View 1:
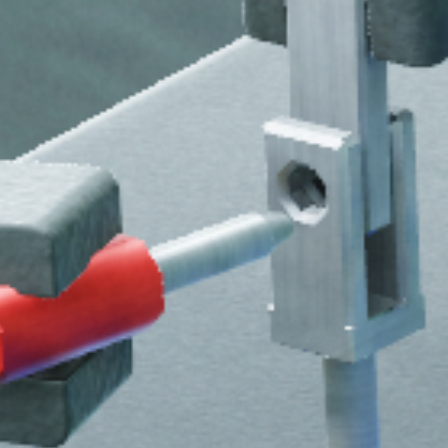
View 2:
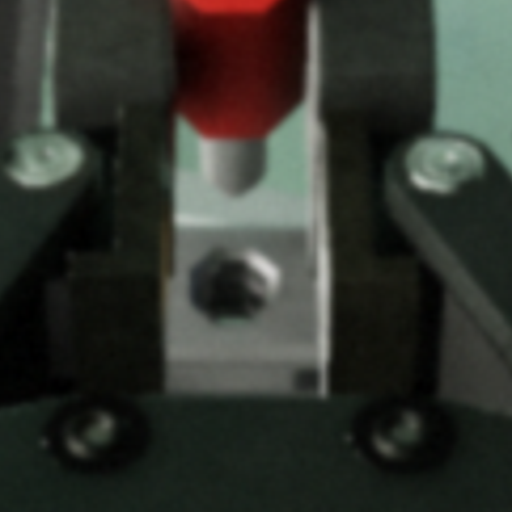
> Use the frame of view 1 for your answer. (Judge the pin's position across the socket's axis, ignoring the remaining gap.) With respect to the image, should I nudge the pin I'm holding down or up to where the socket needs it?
up
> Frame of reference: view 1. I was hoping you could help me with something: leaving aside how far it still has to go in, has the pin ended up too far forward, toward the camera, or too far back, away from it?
forward
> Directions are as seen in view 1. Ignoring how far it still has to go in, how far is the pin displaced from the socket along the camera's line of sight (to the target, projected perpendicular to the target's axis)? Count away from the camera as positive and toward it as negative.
-4 mm
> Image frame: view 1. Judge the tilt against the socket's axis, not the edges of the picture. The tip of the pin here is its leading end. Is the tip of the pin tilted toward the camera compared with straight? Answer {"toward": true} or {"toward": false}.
{"toward": true}
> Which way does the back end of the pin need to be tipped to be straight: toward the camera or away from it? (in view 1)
The back end needs to be tipped toward the camera.
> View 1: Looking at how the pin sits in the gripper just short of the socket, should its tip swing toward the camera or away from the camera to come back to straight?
Its tip should swing 5° away from the camera.
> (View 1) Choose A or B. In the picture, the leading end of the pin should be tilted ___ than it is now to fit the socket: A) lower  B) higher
B
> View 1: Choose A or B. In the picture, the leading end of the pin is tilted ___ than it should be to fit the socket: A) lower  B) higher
A
